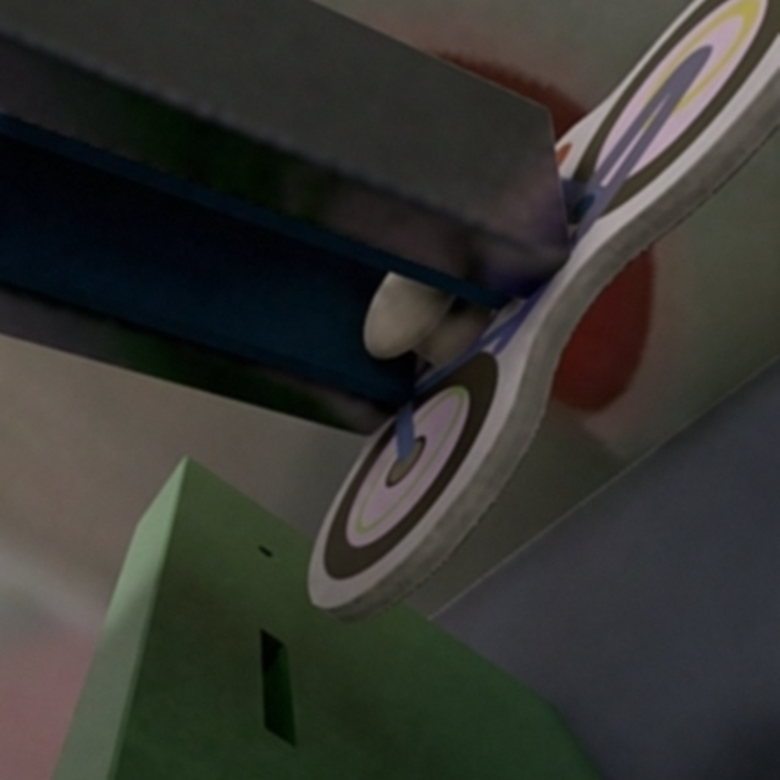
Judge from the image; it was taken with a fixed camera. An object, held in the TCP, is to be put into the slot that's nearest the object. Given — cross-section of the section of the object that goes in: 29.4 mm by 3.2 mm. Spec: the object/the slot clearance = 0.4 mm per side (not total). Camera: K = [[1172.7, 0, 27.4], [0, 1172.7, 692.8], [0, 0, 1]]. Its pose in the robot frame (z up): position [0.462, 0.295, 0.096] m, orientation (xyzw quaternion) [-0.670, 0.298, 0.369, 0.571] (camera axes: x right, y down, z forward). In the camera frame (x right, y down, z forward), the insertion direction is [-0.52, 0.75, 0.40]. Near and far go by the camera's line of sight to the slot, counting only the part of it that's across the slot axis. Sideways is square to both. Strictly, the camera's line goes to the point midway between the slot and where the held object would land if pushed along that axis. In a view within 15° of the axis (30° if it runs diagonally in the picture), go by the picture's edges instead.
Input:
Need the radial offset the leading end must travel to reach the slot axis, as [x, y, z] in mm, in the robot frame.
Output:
[0.7, 2.7, -2.2]

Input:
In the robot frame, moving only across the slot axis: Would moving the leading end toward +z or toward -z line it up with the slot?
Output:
-z

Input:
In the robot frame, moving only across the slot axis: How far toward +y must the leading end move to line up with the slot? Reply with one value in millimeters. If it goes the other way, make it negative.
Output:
+2.7

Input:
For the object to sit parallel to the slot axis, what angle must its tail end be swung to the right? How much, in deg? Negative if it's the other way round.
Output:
+1

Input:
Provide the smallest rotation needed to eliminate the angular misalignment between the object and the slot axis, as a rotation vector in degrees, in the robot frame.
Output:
[0, 1, -1]

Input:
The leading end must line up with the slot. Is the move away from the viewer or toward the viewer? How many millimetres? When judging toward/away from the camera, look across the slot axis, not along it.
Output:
3.2 mm away

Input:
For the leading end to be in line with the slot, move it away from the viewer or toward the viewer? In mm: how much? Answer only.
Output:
3.2 mm away

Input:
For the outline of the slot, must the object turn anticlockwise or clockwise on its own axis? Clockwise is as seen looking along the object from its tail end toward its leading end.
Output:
Clockwise

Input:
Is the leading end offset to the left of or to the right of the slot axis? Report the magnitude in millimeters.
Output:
1.4 mm left

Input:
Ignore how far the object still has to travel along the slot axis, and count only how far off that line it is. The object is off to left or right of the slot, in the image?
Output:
Left

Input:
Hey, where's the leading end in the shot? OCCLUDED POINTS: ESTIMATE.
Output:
(321, 606)

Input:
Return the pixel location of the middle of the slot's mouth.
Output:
(276, 682)

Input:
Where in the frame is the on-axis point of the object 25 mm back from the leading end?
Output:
(481, 398)

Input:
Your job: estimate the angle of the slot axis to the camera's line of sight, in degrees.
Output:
74

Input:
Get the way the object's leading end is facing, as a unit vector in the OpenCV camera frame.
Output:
[-0.51, 0.76, 0.39]

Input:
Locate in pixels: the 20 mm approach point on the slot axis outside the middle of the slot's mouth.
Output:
(395, 535)

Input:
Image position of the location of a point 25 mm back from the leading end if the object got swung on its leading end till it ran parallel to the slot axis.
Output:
(485, 401)

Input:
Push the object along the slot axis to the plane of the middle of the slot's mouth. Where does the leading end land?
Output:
(261, 680)
